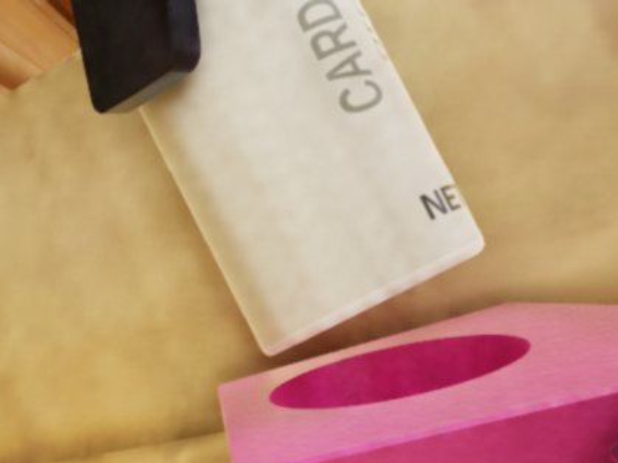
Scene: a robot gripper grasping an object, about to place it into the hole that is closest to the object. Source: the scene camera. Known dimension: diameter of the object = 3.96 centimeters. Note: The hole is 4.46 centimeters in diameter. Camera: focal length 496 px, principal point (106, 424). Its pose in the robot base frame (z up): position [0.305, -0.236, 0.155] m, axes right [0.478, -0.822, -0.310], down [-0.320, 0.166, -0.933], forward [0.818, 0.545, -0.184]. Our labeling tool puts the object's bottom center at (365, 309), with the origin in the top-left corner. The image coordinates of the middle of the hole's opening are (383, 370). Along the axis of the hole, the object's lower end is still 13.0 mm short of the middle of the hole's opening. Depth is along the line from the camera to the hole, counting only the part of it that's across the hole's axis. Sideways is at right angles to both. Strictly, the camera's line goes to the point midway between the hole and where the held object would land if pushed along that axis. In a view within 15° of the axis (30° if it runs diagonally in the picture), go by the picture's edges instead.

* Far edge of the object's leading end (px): (368, 307)
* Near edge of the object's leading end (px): (362, 311)
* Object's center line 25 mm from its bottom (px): (305, 192)
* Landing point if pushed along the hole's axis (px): (380, 374)
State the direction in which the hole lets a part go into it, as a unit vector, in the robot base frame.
[0.00, 0.00, -1.00]
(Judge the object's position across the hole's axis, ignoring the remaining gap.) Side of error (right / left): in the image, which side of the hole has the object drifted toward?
Left
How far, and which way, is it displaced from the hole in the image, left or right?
0.8 mm left
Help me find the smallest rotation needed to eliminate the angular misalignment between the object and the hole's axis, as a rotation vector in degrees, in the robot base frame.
[13, -5, 0]
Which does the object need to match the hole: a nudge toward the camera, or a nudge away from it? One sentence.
It needs a nudge away from the camera.
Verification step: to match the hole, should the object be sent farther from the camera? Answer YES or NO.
YES
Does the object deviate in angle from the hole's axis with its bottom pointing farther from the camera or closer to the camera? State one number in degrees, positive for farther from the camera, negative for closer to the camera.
-6
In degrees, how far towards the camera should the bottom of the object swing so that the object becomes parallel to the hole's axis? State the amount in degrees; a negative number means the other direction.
-6
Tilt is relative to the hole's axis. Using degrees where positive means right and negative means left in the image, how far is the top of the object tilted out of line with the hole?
-13°
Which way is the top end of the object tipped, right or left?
It's tipped left.
